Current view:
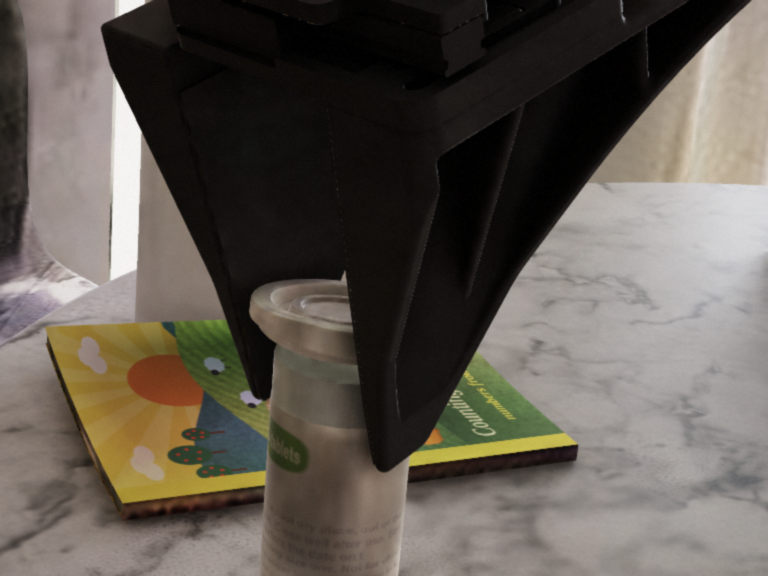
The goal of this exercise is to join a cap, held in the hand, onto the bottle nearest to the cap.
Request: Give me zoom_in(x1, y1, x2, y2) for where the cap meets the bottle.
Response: zoom_in(200, 180, 510, 490)
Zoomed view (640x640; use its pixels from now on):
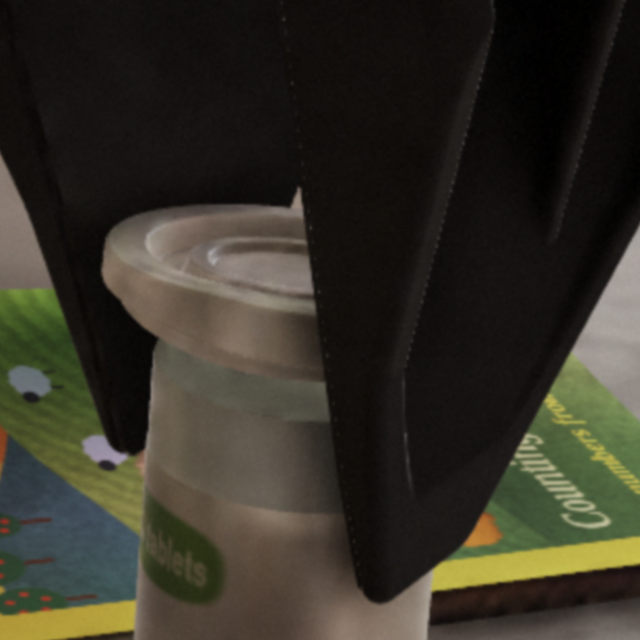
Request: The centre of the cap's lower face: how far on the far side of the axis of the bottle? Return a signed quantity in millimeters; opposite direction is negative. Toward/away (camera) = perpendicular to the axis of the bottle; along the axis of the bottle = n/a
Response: -1.1
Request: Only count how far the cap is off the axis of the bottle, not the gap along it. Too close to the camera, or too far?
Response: Too close.
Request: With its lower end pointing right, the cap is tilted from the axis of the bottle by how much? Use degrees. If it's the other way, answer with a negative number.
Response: -3
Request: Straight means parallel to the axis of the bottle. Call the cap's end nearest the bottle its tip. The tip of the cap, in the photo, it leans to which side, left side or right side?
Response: left
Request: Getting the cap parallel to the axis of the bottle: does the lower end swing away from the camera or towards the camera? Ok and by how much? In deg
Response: 1° away
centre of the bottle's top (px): [303, 360]
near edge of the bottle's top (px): [298, 420]
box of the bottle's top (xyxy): [153, 303, 451, 422]
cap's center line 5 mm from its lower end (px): [292, 272]
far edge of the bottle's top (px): [307, 304]
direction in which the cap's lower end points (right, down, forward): [-0.14, 0.93, 0.33]
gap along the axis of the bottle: 4.1 mm
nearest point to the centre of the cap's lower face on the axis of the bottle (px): [306, 319]
